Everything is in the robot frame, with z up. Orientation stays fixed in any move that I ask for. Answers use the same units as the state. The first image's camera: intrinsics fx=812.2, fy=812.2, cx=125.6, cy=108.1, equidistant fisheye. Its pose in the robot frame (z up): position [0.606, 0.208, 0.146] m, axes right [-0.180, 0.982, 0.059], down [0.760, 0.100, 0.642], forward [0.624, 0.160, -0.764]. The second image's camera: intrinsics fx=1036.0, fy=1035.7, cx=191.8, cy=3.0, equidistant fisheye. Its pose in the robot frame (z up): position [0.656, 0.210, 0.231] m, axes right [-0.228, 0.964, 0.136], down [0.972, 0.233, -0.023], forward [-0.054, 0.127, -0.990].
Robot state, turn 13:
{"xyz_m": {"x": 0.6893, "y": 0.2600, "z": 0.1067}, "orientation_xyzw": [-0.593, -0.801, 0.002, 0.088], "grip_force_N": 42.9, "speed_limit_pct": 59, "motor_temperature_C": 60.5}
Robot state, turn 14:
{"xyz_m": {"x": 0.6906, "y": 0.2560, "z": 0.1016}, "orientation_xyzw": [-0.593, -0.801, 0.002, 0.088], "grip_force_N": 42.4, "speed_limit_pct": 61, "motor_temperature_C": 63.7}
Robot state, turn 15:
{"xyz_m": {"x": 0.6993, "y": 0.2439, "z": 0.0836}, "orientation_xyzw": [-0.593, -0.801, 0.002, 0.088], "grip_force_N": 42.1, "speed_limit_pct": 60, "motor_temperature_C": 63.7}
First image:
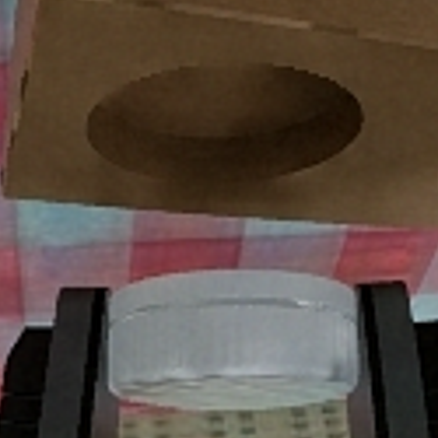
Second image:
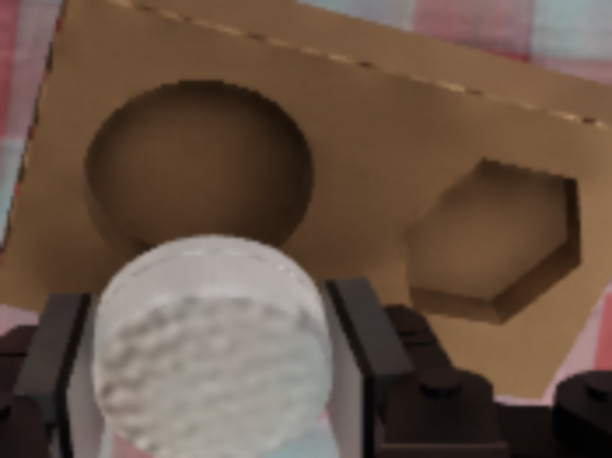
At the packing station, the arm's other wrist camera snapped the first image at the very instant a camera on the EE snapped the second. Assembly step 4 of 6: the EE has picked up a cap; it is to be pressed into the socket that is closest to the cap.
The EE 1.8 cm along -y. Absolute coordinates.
{"x": 0.6993, "y": 0.2259, "z": 0.0836}

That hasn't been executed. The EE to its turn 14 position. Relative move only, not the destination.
{"x": -0.0087, "y": 0.0121, "z": 0.0180}
